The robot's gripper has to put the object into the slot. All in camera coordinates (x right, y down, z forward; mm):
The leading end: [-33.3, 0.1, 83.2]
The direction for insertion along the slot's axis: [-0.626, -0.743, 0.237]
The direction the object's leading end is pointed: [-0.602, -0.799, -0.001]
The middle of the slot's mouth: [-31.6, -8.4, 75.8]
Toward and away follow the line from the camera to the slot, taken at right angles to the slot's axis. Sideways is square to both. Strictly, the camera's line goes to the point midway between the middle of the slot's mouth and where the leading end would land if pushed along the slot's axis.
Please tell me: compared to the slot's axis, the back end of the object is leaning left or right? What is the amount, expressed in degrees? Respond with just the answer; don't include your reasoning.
1.1° right

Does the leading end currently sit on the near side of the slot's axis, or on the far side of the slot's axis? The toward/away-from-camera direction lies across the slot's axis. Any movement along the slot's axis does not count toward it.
Far side

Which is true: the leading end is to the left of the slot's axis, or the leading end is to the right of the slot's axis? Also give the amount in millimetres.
4 mm left

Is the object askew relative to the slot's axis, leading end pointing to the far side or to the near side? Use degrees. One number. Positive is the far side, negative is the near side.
-14.1
